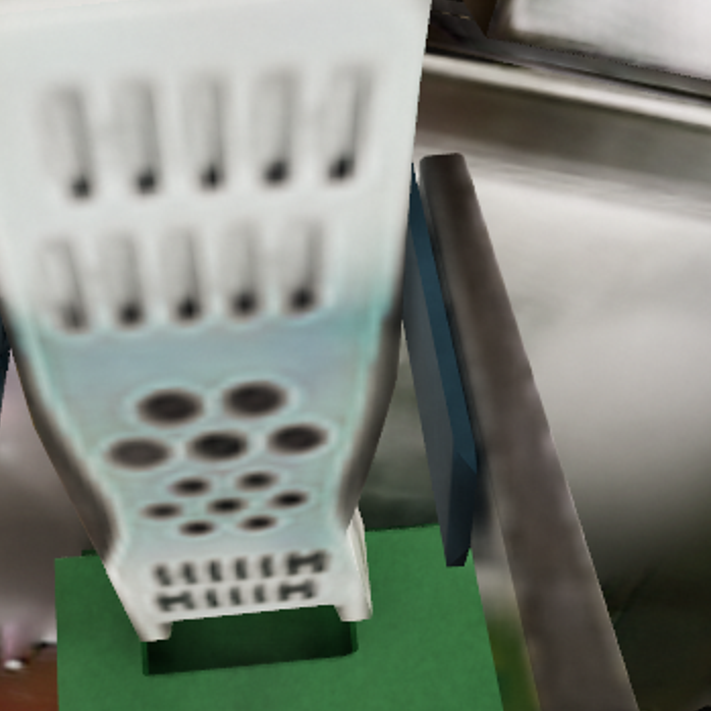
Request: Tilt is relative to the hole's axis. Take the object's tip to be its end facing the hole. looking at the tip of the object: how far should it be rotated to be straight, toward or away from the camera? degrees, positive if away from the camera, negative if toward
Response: +5°
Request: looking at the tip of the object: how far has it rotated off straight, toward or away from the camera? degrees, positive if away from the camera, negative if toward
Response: -5°
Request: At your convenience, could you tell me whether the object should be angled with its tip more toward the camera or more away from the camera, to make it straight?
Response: Away
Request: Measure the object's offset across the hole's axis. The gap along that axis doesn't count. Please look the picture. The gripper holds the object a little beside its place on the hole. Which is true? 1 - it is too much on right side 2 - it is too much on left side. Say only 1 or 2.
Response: 1
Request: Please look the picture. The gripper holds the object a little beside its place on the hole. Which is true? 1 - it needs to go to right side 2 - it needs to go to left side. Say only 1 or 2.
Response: 2
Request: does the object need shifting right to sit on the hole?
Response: no
